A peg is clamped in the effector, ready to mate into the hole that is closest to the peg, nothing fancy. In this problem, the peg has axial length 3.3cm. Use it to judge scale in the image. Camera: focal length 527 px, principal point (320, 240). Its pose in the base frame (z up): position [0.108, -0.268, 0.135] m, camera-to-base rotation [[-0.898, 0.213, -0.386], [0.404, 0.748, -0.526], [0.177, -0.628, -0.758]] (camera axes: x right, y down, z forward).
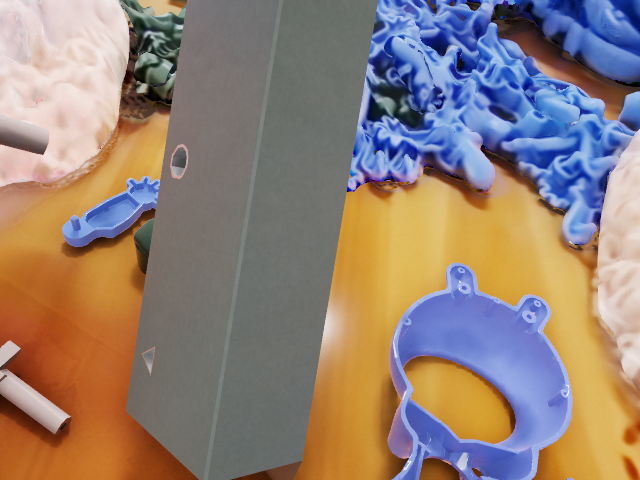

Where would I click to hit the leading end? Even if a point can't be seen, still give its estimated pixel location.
(43, 142)
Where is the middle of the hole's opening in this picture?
(178, 161)
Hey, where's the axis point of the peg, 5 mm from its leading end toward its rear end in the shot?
(19, 135)
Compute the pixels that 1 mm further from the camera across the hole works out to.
1.8
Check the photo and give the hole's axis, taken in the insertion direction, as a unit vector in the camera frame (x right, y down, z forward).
[0.72, 0.09, 0.68]
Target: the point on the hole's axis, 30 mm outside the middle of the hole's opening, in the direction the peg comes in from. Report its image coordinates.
(58, 136)
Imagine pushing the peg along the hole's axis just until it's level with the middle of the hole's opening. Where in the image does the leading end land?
(174, 169)
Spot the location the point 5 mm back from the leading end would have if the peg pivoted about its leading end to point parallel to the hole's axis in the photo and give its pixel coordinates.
(18, 137)
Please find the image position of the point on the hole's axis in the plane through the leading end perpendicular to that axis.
(47, 134)
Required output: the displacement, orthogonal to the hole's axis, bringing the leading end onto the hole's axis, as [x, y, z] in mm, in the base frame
[-1.2, 0.1, 2.4]
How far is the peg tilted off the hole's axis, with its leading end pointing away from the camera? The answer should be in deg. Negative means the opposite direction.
3
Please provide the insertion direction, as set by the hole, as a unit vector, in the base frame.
[-0.89, 0.00, -0.45]
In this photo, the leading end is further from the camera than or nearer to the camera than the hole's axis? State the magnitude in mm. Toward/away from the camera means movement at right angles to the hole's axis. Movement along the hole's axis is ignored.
1.7 mm further
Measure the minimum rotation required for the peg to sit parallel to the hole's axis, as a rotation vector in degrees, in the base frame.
[0, 6, 1]
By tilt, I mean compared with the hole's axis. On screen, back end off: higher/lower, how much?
Higher, 5°
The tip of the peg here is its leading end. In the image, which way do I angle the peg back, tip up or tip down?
Tip up
